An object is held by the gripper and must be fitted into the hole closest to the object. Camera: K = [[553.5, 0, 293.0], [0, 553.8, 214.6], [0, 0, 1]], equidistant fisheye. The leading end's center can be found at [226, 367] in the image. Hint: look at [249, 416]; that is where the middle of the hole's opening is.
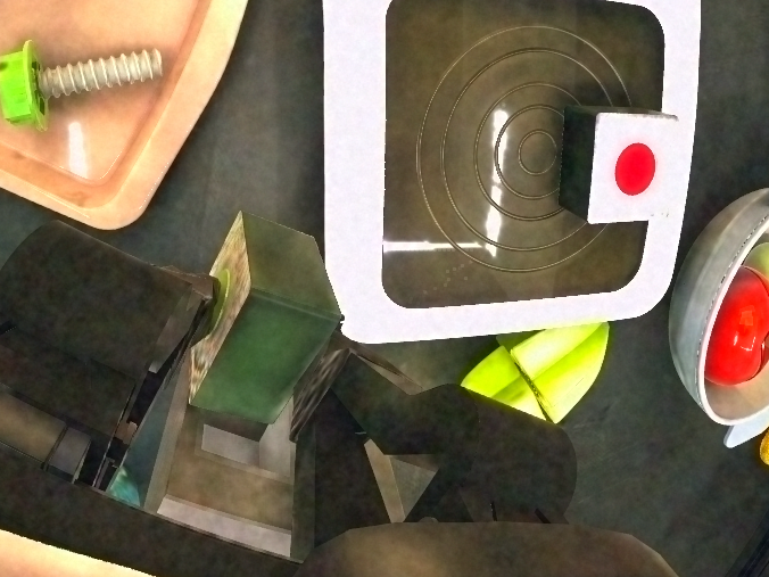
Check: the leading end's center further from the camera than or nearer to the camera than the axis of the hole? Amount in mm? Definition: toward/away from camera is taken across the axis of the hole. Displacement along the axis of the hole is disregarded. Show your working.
Leading end at [226, 367], hole at [249, 416]
Gap along the axis ≈ 8.4 mm
Pushed straight in, it lands at [216, 390]
Its miss has a component of 9.2 px further from the camera
Scale that way ≈ 2.05 px/mm
Offset = 9.2 / 2.05 = 4.5 mm
So: 4.5 mm further
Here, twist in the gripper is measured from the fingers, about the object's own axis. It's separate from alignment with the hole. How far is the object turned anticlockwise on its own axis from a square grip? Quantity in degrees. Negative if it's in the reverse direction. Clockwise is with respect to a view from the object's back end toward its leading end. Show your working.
Across its leading end, its midline runs from [189, 356] to [263, 377]
Square in the fingers, that would run from [190, 351] to [263, 383]
So it's rolled about 12° anticlockwise
So: +12
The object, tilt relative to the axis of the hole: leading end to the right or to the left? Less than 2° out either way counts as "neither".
left
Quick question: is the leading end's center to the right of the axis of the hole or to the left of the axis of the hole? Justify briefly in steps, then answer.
Leading end at [226, 367], hole at [249, 416]
Gap along the axis ≈ 8.4 mm
Pushed straight in, it lands at [216, 390]
Its miss has a component of 40.9 px to the left
Scale that way ≈ 3.69 px/mm
Offset = 40.9 / 3.69 = 11.1 mm
So: left
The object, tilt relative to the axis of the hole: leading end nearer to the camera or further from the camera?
further
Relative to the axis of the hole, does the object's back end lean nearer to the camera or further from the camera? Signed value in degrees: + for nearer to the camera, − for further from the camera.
+6
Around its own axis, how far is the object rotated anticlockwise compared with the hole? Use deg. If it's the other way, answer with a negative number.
+10
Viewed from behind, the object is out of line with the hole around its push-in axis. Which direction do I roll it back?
Clockwise
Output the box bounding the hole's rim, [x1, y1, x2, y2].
[199, 364, 291, 477]
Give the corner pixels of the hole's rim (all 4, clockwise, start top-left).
[214, 364], [287, 390], [291, 477], [199, 448]
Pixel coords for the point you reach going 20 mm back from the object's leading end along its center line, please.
[257, 312]
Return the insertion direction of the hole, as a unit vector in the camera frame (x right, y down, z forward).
[-0.40, 0.88, 0.24]
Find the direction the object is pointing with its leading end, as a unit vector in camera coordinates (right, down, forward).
[-0.44, 0.83, 0.35]
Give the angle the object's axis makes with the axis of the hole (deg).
7
